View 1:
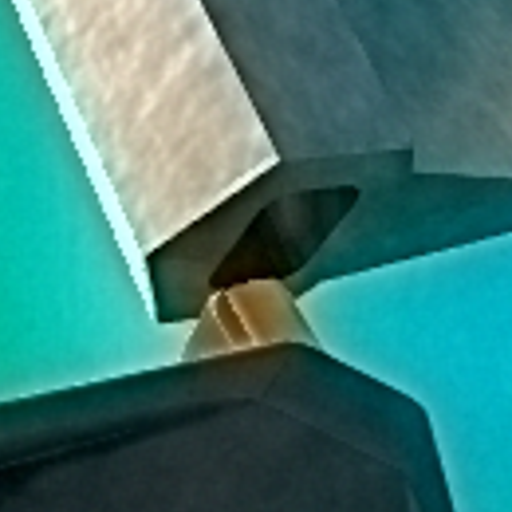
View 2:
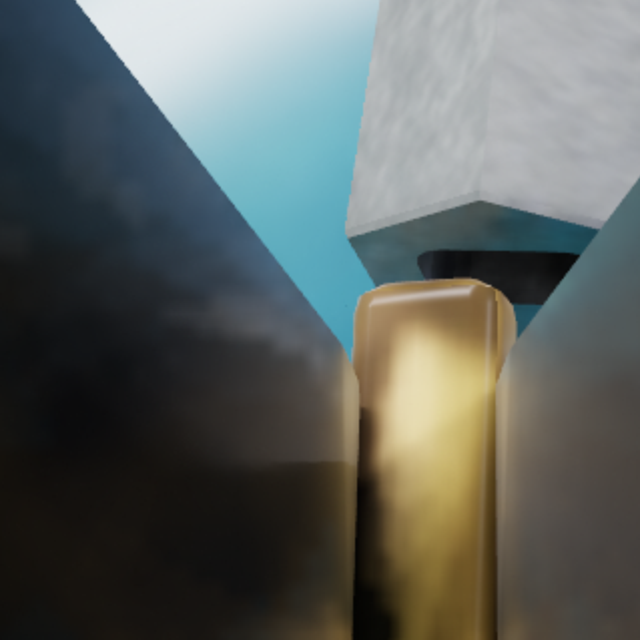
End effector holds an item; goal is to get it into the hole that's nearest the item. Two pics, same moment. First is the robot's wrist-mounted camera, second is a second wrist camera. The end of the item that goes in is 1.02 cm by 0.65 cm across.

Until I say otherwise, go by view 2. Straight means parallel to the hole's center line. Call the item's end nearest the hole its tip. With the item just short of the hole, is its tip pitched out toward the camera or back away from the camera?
Out toward the camera
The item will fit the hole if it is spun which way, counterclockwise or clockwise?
clockwise
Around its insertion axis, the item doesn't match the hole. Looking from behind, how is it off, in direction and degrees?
Counter-clockwise by 5°
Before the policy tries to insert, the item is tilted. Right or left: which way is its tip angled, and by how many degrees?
Left, 5 degrees
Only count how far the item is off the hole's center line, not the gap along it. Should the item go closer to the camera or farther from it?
Farther
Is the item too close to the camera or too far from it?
Too close
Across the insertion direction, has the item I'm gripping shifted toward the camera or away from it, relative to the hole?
It has shifted toward the camera.
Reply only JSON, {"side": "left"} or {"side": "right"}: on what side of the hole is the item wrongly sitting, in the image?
{"side": "left"}
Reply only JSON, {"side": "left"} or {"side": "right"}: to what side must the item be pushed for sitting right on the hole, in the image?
{"side": "right"}
